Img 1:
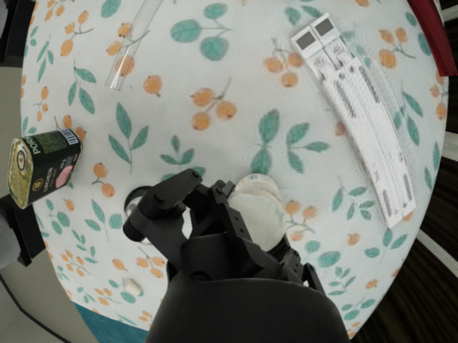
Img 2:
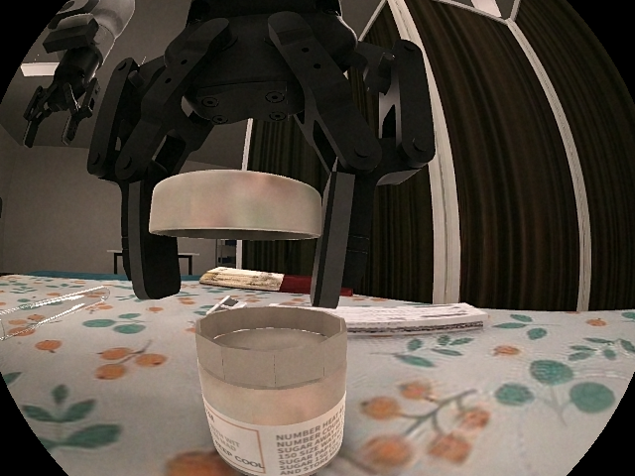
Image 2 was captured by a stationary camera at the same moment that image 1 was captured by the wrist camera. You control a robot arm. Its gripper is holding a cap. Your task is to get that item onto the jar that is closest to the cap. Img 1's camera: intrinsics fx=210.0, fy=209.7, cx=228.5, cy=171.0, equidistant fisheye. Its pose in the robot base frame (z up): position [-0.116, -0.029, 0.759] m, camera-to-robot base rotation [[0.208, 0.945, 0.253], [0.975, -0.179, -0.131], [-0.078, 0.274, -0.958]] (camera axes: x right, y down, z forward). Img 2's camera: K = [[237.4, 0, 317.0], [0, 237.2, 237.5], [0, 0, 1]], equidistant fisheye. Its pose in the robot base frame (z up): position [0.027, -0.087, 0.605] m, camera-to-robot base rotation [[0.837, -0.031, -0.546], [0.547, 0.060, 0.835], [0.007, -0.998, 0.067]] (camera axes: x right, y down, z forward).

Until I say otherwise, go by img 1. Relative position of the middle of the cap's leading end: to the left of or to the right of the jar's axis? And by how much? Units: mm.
7.6 mm left

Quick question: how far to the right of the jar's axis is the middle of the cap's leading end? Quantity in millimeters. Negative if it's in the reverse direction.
-7.6

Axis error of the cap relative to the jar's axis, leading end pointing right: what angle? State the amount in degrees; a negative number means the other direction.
0.6

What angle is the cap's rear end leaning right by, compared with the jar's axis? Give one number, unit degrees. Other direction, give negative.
-0.6

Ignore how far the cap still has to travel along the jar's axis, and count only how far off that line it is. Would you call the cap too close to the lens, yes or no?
Yes

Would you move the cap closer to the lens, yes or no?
No
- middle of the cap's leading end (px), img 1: [250, 219]
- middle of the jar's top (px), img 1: [258, 212]
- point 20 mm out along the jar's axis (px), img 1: [259, 223]
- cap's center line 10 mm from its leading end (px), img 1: [250, 226]
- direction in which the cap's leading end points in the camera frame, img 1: [0.09, -0.28, 0.96]
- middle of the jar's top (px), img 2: [270, 322]
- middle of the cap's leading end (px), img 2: [235, 236]
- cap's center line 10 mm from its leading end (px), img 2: [236, 205]
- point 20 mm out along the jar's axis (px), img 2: [270, 259]
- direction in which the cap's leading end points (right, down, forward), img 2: [0.00, 1.00, -0.06]
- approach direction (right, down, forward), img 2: [-0.01, 1.00, -0.07]
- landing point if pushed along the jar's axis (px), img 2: [236, 320]
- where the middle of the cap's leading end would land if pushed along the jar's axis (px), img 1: [249, 205]

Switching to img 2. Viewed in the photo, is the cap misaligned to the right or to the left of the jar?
Left

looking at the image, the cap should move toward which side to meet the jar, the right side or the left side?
the right side
